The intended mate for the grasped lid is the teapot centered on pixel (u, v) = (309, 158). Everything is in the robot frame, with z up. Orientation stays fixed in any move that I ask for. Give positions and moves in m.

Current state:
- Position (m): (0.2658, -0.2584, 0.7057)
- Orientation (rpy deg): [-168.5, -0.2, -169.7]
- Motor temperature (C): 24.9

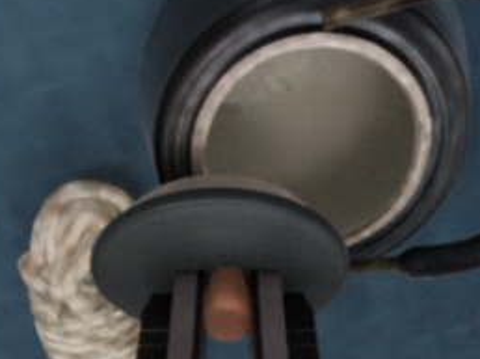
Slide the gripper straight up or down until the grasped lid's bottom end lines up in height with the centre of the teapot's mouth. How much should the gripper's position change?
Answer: (0.0000, 0.0000, -0.0135)
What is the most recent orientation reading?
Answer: [-168.5, -0.2, -169.7]
